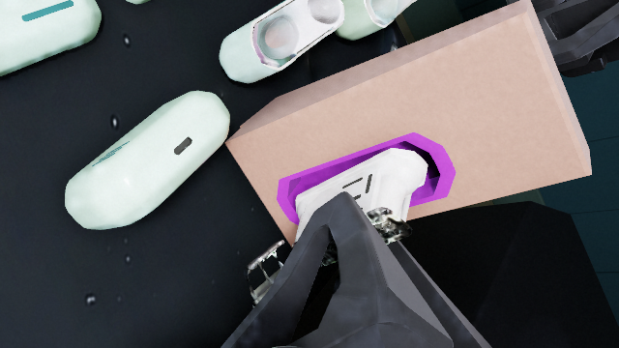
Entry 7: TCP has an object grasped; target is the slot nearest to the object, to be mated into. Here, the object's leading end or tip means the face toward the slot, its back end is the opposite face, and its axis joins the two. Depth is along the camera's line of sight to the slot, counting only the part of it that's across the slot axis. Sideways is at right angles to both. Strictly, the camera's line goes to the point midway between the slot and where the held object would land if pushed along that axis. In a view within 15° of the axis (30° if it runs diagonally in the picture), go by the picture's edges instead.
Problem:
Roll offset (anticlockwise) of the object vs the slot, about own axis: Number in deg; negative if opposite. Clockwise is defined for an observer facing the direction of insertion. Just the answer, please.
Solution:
+10
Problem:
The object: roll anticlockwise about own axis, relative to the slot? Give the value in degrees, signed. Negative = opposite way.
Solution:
+10
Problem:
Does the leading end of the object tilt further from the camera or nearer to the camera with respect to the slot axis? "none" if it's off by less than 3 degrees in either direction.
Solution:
Nearer
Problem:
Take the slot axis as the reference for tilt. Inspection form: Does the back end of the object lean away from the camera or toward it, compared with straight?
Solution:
The back end leans 12° away from the camera.
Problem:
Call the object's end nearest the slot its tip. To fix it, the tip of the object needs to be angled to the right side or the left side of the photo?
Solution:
It needs to be angled to the right side.
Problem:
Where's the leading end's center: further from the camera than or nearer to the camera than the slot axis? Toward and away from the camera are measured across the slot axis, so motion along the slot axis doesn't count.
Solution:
Nearer
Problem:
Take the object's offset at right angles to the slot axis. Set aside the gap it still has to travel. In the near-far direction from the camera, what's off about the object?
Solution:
It's too near the camera.
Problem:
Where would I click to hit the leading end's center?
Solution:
[357, 187]
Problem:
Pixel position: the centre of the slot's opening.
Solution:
[357, 187]
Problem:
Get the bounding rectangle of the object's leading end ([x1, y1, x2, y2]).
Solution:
[297, 147, 426, 219]
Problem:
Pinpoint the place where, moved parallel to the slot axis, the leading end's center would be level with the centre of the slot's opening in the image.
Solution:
[360, 181]
